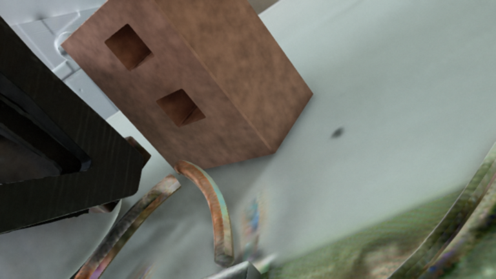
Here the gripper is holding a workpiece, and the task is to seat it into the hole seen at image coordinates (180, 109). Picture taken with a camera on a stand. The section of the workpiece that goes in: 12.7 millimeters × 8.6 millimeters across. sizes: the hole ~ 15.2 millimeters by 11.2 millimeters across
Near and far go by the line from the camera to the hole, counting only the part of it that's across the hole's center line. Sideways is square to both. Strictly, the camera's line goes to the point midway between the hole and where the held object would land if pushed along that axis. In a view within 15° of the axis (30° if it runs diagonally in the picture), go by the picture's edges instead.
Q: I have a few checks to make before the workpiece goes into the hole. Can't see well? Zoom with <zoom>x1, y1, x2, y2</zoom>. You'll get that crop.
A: <zoom>40, 30, 200, 190</zoom>
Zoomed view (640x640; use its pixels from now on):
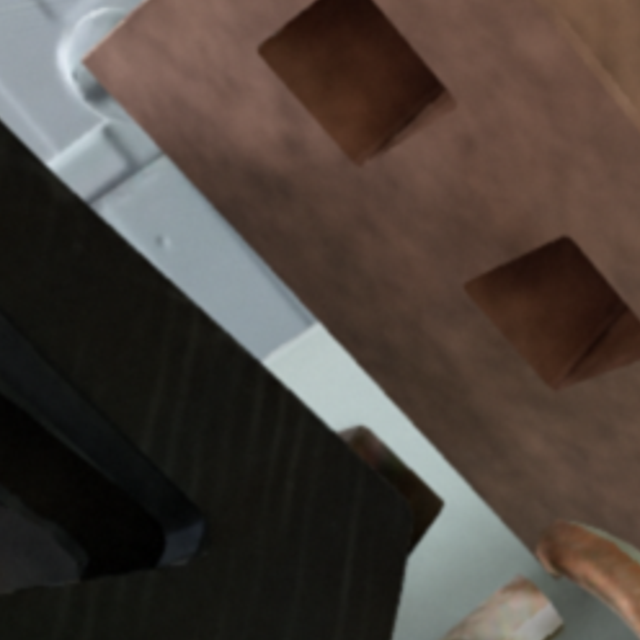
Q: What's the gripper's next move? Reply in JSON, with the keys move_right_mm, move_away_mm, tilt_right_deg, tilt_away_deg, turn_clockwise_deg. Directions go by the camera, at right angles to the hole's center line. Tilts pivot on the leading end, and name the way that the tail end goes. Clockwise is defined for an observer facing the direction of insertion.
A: {"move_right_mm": 2.8, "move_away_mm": -7.6, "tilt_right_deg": -4, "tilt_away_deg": -1, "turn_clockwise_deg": -3}
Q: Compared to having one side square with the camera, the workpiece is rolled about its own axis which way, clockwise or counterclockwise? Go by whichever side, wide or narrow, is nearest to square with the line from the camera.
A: Clockwise
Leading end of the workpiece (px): [366, 472]
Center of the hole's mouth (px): [560, 317]
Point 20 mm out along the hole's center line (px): [396, 498]
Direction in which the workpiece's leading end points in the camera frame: [0.43, -0.72, 0.55]
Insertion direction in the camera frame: [0.47, -0.66, 0.58]
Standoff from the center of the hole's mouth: 16 mm
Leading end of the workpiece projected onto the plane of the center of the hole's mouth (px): [496, 332]
